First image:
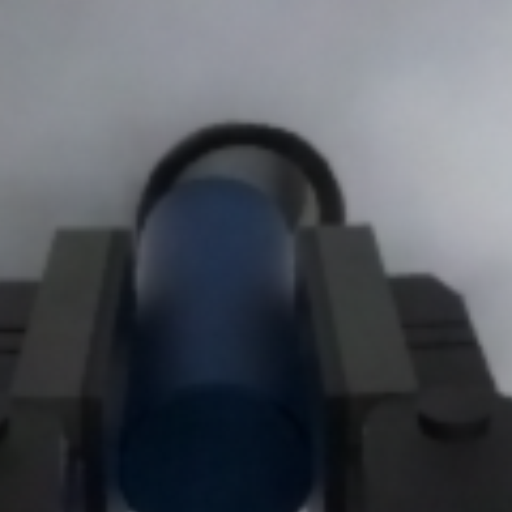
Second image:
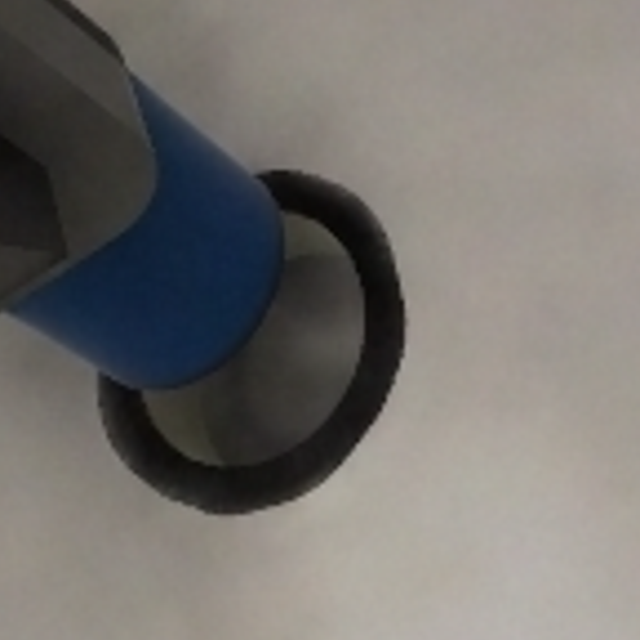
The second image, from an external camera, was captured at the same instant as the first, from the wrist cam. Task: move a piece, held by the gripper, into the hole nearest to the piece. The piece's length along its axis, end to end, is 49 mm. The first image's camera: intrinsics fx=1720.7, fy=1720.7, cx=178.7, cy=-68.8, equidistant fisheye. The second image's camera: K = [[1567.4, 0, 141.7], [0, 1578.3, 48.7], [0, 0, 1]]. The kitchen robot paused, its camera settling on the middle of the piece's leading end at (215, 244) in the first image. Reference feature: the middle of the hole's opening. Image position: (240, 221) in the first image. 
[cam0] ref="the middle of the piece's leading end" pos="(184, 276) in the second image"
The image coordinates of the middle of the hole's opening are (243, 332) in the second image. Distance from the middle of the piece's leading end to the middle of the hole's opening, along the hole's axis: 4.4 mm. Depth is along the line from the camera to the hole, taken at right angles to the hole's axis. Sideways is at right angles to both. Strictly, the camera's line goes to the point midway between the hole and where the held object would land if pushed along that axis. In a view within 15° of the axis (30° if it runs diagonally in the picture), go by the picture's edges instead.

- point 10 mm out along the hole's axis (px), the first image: (252, 254)
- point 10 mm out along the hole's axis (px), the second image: (164, 283)
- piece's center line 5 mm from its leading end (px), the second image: (139, 244)
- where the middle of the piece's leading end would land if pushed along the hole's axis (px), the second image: (218, 298)
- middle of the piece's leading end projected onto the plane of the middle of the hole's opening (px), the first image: (211, 230)

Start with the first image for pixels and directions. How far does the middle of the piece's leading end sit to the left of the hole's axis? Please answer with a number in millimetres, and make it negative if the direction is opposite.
3

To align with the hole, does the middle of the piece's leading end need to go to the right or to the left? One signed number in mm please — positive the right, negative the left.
3

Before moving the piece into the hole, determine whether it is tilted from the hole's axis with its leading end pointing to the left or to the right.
right

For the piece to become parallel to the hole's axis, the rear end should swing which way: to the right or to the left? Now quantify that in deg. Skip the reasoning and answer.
right, 6°
